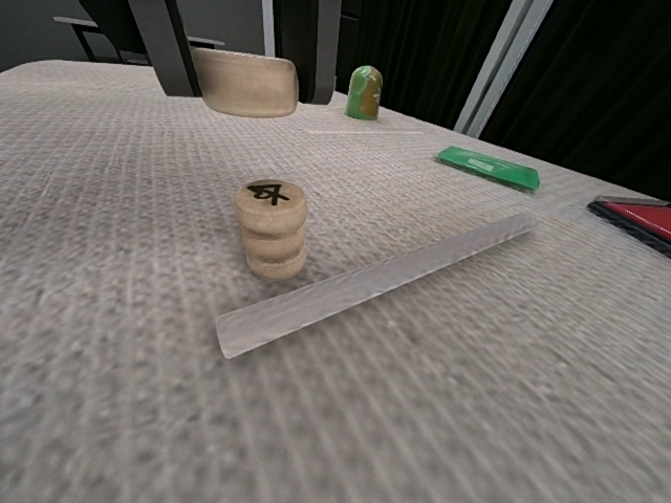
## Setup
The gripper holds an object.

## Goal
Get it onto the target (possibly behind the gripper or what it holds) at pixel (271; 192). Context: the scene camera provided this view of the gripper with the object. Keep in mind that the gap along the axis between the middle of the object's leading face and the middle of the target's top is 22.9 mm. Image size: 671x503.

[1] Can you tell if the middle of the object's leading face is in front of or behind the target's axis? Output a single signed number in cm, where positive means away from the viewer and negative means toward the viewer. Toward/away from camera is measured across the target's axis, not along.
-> 0.52
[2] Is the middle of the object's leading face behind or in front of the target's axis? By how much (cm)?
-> Behind, 0.52 cm
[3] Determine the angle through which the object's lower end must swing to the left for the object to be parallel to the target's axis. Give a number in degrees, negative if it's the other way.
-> 1
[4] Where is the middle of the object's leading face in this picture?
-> [253, 109]
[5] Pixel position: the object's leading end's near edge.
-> [254, 119]
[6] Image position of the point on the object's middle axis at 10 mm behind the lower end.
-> [246, 61]
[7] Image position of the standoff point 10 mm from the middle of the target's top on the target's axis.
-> [267, 163]
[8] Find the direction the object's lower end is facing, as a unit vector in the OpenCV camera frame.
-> [-0.10, 0.72, 0.68]
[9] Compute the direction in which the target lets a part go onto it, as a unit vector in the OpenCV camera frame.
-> [-0.12, 0.72, 0.69]
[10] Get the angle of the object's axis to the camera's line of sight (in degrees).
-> 80 deg
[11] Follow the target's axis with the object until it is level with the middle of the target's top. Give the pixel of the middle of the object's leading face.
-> [263, 186]
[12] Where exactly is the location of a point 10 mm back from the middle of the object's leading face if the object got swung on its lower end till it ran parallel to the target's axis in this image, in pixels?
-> [247, 61]
